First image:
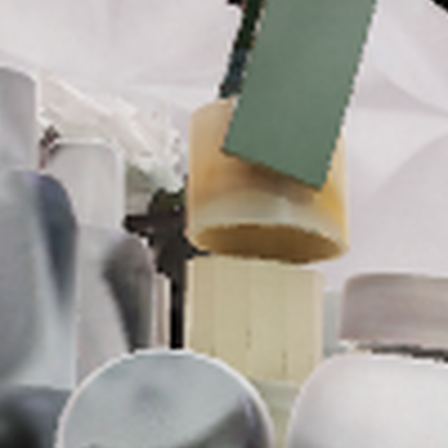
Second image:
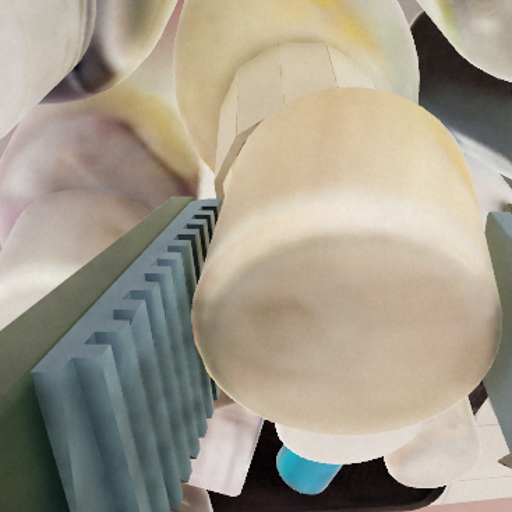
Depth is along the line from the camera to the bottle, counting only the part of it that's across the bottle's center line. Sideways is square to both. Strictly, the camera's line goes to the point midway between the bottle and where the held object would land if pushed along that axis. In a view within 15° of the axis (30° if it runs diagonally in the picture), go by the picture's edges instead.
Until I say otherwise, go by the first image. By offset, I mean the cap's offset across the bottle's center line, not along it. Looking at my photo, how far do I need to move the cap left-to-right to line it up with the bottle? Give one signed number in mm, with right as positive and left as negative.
-2.8 mm
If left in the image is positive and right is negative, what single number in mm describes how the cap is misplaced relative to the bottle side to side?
-2.8 mm
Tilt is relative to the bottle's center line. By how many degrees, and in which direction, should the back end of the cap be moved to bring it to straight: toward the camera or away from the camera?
7.3°, toward the camera
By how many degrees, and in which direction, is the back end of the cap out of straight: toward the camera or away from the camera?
7.3°, away from the camera
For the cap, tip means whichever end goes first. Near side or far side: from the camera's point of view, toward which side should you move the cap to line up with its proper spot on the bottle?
Far side
